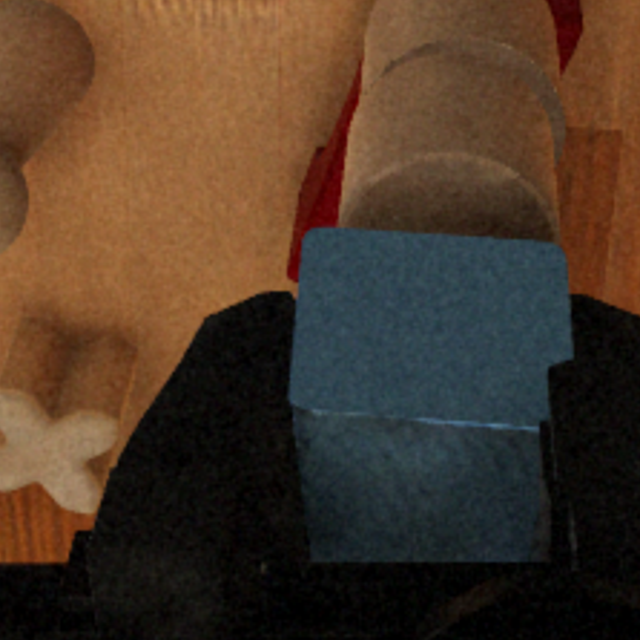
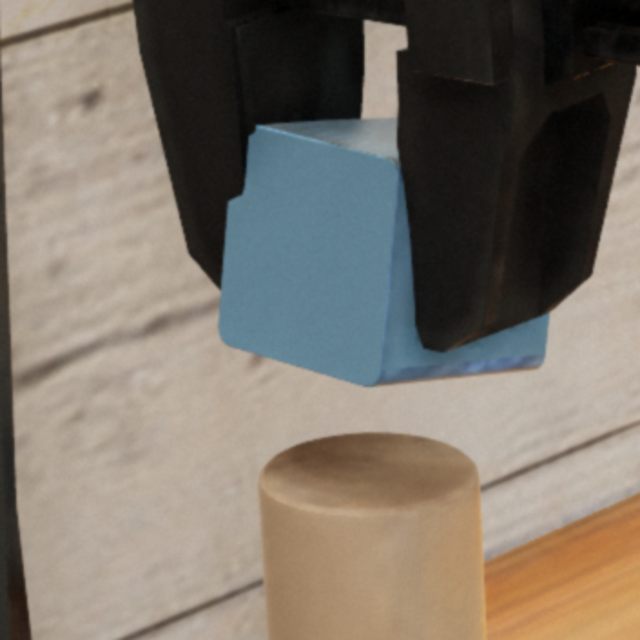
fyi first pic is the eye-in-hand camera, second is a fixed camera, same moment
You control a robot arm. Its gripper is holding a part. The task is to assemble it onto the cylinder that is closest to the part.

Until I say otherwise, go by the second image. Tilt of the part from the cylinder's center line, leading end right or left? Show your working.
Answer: Leading end at (379,358)
20 mm back along its center line: (393,204)
If it were straight, that would be at (373,209)
The difference has a component of 19.7 px right
At about 7.95 px/mm, that's 19.7 / 7.95 = 2.5 mm
Its rear end leans asin(2.5 / 20) = 7° that way, so its leading end points left
Answer: Left
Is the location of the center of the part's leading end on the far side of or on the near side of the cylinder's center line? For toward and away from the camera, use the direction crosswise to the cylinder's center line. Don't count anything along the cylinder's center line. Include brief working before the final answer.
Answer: The second image: leading end at (379,358), cylinder at (367,467)
The first image: leading end at (423,321), cylinder at (447,253)
Let g be the gap along the axis, d the offset away from the second image's camera, and s the offset to the right in the second image
s ≈ 2.0 mm
In the second image it looks 13.9 mm out along the axis: 0.93 g + 0.37 d = 13.9
In the first image it looks -2.8 mm across the axis (right is positive): 0.68 d - 0.73 s = -2.8
Solving: g = 15.7 mm, d = -2.0 mm
Answer: Near side
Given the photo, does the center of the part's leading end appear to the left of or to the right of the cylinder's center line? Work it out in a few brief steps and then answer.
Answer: Leading end at (379,358), cylinder at (367,467)
Gap along the axis ≈ 15.8 mm
Pushed straight on, it lands at (383,472)
Its miss has a component of 15.7 px right
Scale that way ≈ 7.76 px/mm
Offset = 15.7 / 7.76 = 2.0 mm
Answer: Right
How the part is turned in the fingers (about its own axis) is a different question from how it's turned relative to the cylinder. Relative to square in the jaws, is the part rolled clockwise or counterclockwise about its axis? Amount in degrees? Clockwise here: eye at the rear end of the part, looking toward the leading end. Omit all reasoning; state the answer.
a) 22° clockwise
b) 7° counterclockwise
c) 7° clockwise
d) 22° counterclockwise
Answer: c
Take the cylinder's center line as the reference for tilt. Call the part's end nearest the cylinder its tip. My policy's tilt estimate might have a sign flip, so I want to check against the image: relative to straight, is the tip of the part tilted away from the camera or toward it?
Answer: The tip is tilted toward the camera.
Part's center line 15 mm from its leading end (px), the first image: (422,414)
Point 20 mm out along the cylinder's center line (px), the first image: (445,342)
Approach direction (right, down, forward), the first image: [0.11, -0.53, 0.84]
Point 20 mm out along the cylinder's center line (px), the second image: (362,322)
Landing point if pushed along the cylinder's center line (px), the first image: (425,252)
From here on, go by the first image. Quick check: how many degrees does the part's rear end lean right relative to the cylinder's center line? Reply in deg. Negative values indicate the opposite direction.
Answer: +1
